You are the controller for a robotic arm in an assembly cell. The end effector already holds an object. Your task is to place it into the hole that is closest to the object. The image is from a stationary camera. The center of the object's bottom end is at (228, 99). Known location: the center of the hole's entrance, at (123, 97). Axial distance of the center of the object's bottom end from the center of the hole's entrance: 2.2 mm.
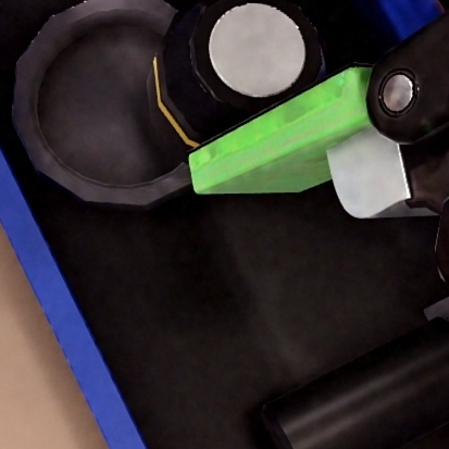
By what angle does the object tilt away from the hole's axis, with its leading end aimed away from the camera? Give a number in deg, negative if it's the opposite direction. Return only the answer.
-1

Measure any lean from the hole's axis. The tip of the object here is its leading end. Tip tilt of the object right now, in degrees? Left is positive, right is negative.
+6°

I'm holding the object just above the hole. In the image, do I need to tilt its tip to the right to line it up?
Yes

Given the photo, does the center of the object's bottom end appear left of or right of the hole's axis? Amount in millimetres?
18.1 mm right

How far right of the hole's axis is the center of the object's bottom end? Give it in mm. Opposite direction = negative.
18.1

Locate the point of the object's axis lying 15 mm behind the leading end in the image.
(245, 70)

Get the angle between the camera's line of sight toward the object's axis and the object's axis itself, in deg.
21

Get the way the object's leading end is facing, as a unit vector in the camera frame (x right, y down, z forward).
[-0.16, 0.19, 0.97]

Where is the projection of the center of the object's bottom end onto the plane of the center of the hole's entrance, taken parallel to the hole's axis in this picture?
(227, 102)
